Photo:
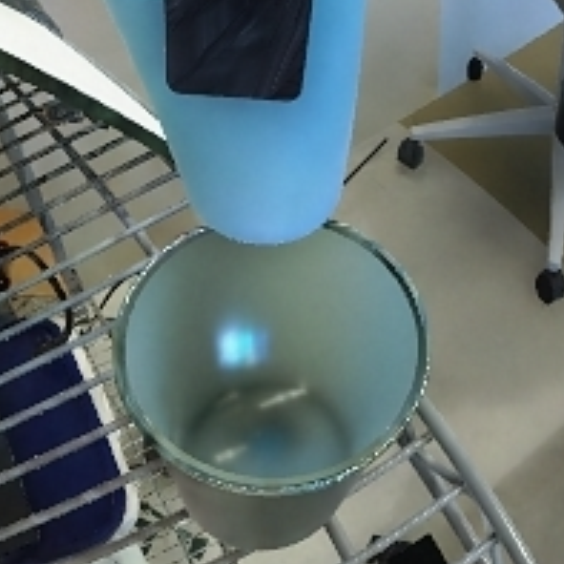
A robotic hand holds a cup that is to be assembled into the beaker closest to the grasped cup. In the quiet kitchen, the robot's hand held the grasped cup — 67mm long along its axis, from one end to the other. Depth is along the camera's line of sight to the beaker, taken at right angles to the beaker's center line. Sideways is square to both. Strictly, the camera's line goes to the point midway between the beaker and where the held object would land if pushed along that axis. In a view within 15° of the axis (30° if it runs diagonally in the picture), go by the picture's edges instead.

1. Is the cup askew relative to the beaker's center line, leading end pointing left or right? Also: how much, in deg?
left, 1 degree
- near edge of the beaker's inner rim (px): [262, 485]
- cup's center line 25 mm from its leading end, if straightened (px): [255, 95]
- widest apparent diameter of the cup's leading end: 155 px
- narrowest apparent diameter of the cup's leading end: 120 px
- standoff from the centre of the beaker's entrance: 11 mm
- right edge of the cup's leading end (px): [341, 180]
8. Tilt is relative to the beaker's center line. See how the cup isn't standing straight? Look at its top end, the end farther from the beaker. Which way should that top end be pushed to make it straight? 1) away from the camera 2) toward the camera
1
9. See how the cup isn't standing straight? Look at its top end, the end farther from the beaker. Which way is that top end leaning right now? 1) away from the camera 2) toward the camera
2
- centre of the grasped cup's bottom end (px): [263, 182]
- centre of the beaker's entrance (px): [272, 330]
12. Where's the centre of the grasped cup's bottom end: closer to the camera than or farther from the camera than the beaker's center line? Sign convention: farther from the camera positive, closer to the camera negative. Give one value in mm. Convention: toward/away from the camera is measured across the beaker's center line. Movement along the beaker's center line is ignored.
36
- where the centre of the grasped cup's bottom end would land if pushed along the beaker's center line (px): [266, 213]
